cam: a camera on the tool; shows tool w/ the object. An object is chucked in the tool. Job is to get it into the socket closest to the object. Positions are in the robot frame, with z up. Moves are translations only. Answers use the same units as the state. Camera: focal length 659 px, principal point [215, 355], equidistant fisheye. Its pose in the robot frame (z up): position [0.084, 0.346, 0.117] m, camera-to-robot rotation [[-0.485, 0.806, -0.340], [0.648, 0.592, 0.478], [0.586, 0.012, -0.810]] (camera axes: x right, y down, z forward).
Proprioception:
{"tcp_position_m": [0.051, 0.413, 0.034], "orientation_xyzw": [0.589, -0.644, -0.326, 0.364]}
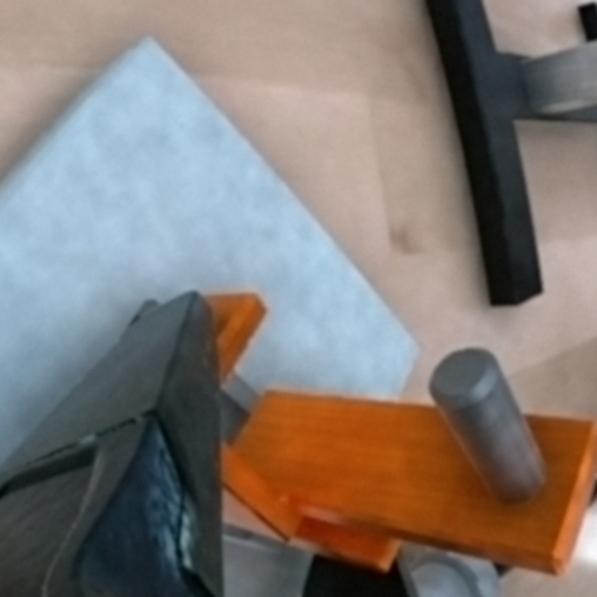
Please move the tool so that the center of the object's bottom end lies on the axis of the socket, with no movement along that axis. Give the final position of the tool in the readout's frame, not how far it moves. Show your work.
Now at [0.051, 0.413, 0.034]
Move by [0.002, 0.001, 0.000]
x: 0.051 + 0.002 = 0.053
y: 0.413 + 0.001 = 0.414
z: 0.034 + 0.000 = 0.034
So: [0.053, 0.414, 0.034]
